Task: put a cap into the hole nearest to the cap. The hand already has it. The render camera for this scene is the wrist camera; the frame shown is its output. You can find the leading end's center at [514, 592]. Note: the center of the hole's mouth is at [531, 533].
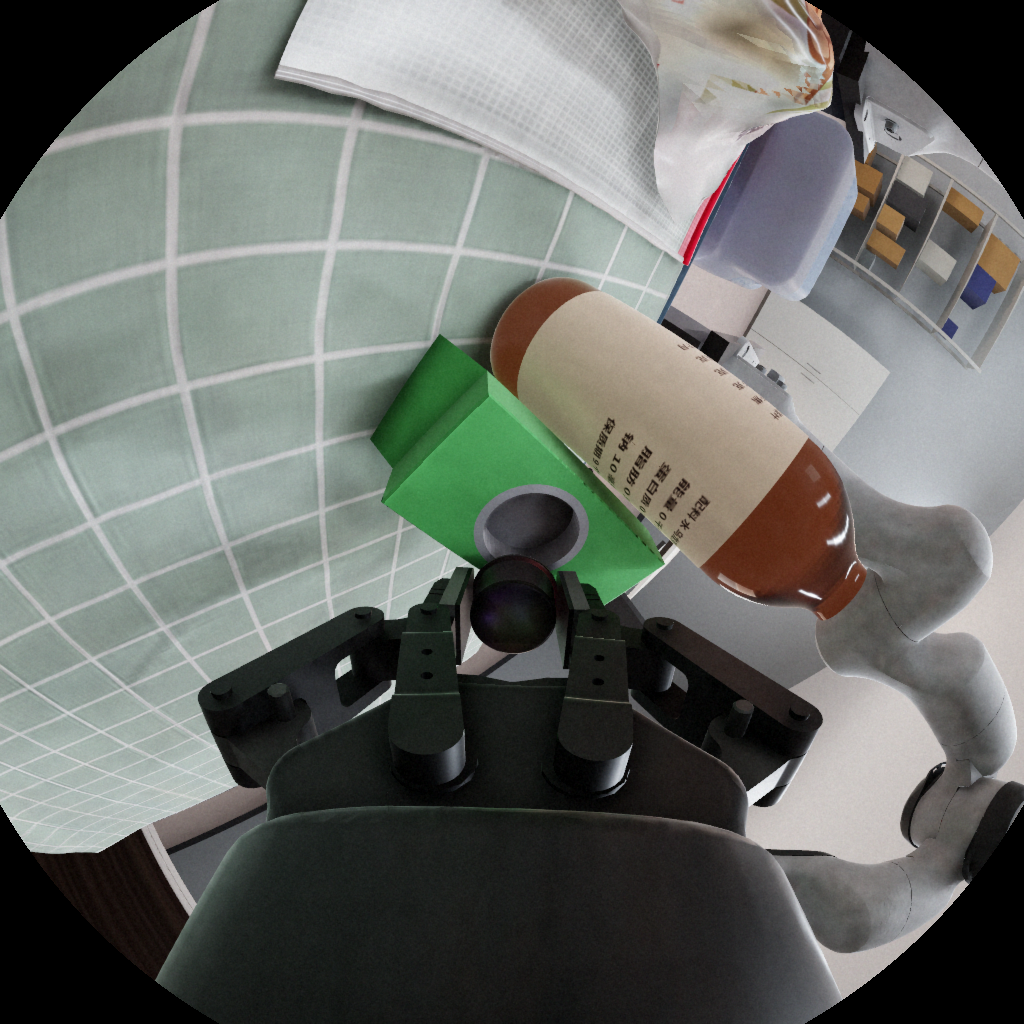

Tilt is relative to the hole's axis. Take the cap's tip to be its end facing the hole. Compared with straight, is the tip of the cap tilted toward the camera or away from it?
The tip is tilted 20° away from the camera.
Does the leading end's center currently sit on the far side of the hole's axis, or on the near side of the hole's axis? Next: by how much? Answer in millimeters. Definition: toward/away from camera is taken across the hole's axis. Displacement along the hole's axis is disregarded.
Far side, 23 mm
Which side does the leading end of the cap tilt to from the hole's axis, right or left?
Right
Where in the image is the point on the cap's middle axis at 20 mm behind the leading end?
[512, 619]
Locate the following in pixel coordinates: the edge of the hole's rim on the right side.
[579, 527]
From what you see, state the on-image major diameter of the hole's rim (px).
97 px
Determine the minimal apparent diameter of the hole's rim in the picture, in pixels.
75 px
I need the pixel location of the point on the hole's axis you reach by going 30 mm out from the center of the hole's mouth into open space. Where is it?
[541, 594]
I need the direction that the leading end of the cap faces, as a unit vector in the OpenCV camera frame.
[0.04, -0.29, 0.96]
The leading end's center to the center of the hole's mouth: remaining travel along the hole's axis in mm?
7 mm
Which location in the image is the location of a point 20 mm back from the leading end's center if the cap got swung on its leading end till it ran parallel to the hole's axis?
[518, 633]
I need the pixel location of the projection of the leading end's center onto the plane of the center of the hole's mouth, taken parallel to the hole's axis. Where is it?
[513, 581]
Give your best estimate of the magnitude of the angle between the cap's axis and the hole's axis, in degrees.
20°
